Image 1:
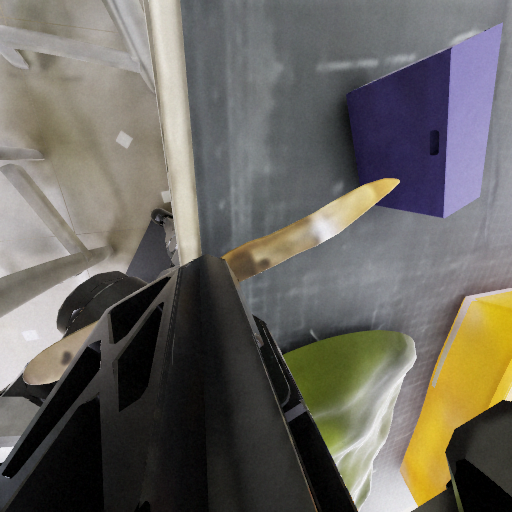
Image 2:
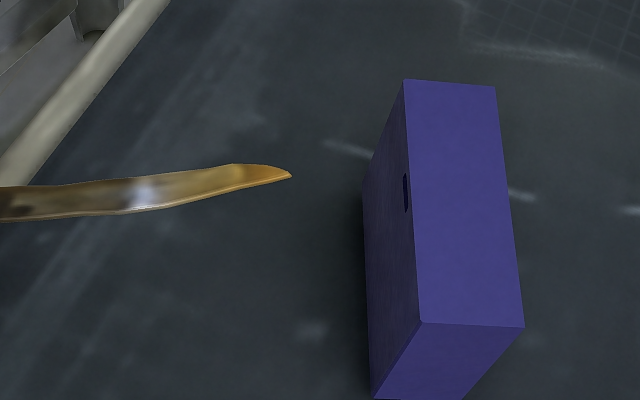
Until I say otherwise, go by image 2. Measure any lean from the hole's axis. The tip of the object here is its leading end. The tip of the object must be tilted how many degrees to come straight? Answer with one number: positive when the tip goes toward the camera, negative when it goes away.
-7°

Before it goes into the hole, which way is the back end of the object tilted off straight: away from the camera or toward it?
The back end is tilted 7° away from the camera.

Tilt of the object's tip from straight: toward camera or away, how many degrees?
Toward, 7°

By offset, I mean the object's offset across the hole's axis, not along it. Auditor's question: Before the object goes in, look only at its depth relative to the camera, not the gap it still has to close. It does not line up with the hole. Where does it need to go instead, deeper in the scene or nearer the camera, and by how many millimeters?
Deeper in the scene, 8.2 mm

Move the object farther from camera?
Yes

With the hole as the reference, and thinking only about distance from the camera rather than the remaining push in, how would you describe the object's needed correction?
Further from the camera

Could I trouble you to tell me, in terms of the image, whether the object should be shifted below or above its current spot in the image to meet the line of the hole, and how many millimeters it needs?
Below, 2.4 mm

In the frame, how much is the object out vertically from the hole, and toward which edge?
2.4 mm, toward the top edge

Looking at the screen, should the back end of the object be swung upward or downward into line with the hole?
upward

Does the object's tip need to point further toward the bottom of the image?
Yes

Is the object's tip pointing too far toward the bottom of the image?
No
